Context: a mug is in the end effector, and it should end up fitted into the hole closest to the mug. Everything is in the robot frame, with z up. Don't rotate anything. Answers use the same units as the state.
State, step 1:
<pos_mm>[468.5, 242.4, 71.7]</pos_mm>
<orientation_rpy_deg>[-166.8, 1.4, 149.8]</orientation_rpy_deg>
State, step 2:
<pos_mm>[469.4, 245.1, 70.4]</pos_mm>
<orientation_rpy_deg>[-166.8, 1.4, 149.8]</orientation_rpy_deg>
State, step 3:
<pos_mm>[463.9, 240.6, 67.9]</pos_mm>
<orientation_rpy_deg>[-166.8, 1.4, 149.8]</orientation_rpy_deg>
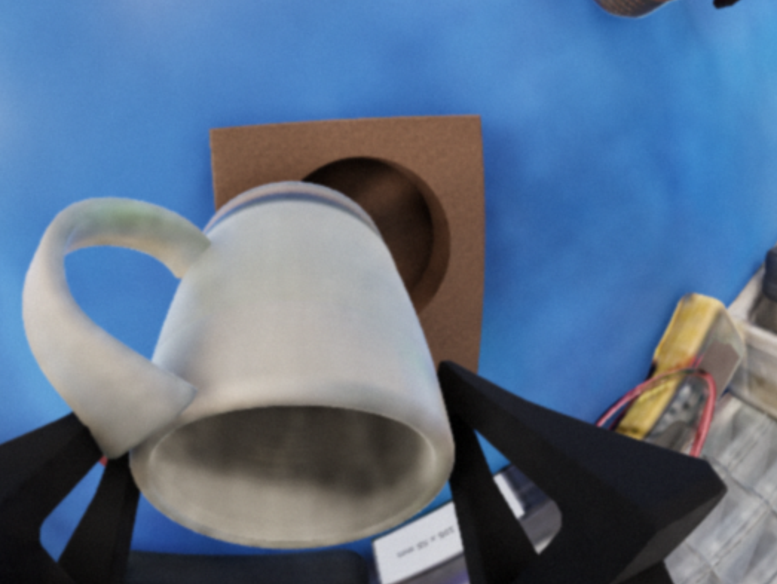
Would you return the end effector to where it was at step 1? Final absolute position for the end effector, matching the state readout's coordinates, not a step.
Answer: [468.5, 242.4, 71.7]
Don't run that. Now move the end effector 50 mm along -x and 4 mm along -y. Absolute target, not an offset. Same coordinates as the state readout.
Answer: [413.9, 236.6, 67.9]
